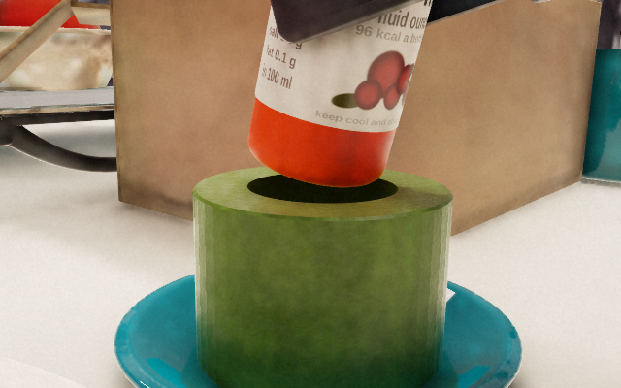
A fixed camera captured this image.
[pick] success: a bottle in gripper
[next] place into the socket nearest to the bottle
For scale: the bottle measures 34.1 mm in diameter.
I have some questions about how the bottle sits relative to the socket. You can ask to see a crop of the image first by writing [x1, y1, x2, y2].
[150, 0, 410, 260]
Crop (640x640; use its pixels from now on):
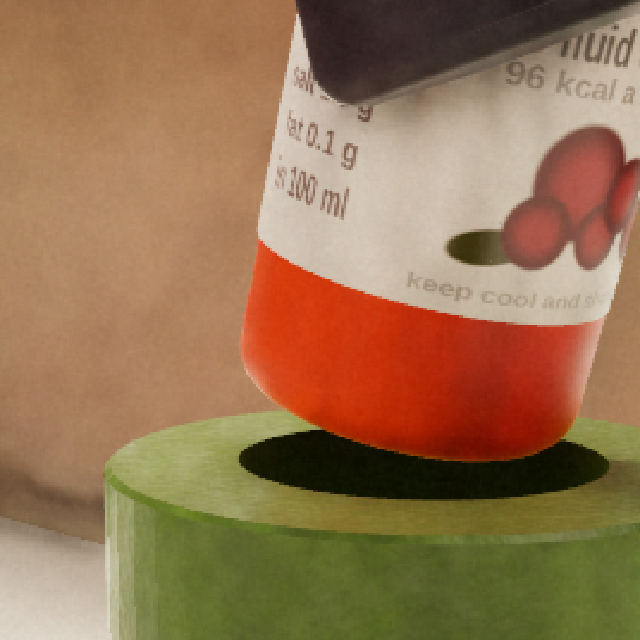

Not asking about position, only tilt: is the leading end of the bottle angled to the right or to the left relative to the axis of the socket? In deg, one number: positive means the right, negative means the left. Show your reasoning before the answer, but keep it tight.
Leading end at (401, 405)
30 mm back along its center line: (472, 101)
If it were straight, that would be at (406, 91)
The difference has a component of 64.8 px to the right
At about 10.78 px/mm, that's 64.8 / 10.78 = 6.0 mm
Its top leans asin(6.0 / 30) = 12° that way, so its leading end points to the left
Final answer: -12

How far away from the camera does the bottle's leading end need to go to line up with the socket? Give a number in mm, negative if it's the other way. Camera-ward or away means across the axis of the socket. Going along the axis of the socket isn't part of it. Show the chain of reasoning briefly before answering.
Leading end at (401, 405), socket at (423, 458)
Gap along the axis ≈ 4.7 mm
Pushed straight in, it lands at (400, 451)
Its miss has a component of 5.7 px further from the camera
Scale that way ≈ 2.05 px/mm
Offset = 5.7 / 2.05 = 2.8 mm
Final answer: -2.8

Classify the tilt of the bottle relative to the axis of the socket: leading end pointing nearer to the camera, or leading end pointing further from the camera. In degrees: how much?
Further, 9°

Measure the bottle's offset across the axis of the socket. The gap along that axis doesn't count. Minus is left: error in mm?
-2.3 mm

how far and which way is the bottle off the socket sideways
2.3 mm left
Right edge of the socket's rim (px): (608, 461)
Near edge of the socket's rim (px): (424, 500)
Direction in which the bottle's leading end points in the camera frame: [-0.21, 0.91, 0.36]
